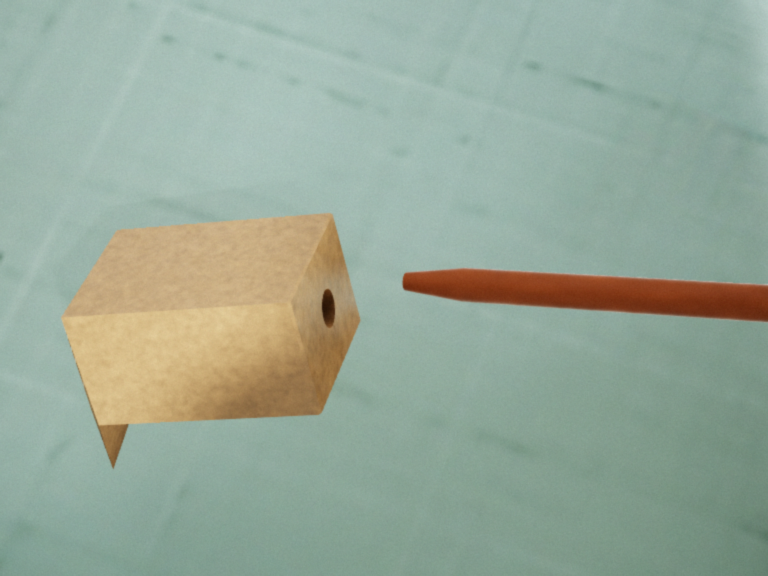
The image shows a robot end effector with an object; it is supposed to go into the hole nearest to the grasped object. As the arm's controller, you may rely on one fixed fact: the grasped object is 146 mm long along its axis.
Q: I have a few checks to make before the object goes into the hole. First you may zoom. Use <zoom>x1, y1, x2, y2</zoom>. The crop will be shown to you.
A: <zoom>280, 90, 590, 400</zoom>
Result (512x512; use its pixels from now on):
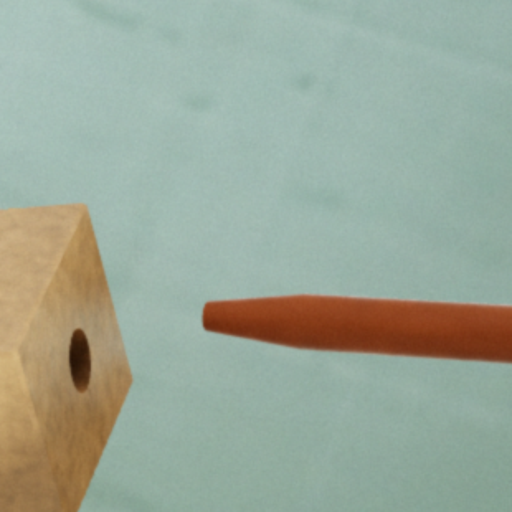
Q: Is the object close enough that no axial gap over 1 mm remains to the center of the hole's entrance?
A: no
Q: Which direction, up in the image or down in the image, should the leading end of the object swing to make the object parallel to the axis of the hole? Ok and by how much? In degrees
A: down, 6°
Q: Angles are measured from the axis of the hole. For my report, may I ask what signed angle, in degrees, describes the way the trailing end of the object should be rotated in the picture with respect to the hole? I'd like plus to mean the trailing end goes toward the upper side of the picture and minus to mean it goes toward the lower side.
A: +6°
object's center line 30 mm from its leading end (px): (452, 328)
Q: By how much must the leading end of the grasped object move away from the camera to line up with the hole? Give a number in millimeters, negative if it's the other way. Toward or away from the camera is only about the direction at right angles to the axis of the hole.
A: 0.4
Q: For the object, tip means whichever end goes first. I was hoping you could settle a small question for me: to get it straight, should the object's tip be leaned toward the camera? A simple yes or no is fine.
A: Yes
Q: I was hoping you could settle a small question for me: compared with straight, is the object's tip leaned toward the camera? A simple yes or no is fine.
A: No
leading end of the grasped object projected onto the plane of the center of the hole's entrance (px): (76, 325)
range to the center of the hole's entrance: 39.8 cm
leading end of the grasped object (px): (207, 316)
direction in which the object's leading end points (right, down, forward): [-0.92, -0.05, 0.38]
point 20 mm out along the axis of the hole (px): (241, 350)
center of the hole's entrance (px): (80, 360)
